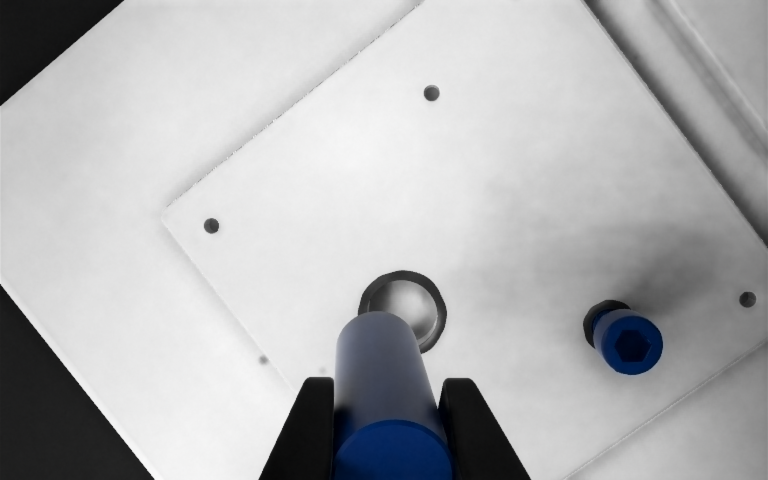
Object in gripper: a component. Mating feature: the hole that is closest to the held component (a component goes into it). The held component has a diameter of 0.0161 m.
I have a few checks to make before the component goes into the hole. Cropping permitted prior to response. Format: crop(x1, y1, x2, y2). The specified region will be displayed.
crop(240, 180, 520, 460)
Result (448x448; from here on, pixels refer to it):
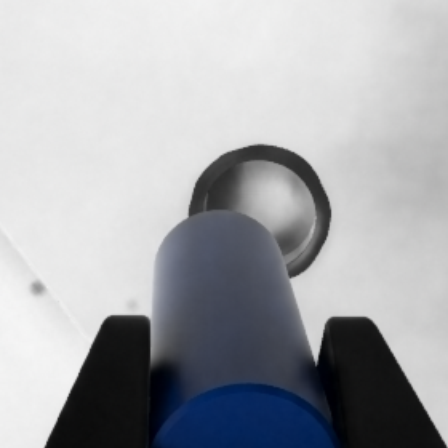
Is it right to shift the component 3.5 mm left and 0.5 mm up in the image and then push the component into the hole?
No. That move goes the wrong way. Swing the component's tail end 7° left and 5° up in the image, pivoting on its leading end. Move the component 3.5 mm right and 0.5 mm up in the image. Then guide it straight in.
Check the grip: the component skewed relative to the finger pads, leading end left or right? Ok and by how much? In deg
0°
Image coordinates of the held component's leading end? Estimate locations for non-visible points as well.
[218, 271]
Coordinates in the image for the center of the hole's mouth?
[259, 216]
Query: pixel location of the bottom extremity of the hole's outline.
[258, 272]
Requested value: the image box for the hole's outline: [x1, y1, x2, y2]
[202, 160, 315, 271]
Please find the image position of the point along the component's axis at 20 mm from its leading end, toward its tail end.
[227, 335]
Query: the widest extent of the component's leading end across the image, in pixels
131
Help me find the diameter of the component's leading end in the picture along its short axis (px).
124
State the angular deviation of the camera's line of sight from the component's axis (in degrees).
20
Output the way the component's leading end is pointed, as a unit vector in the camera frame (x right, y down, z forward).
[-0.05, -0.18, 0.98]
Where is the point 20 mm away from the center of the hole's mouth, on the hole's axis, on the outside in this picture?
[252, 246]
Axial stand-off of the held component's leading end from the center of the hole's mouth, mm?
Unclear from nearly end-on: probably 23 to 41 mm. A side view would help.
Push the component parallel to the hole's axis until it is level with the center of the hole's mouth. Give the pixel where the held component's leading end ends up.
[235, 219]
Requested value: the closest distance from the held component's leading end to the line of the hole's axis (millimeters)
3.6
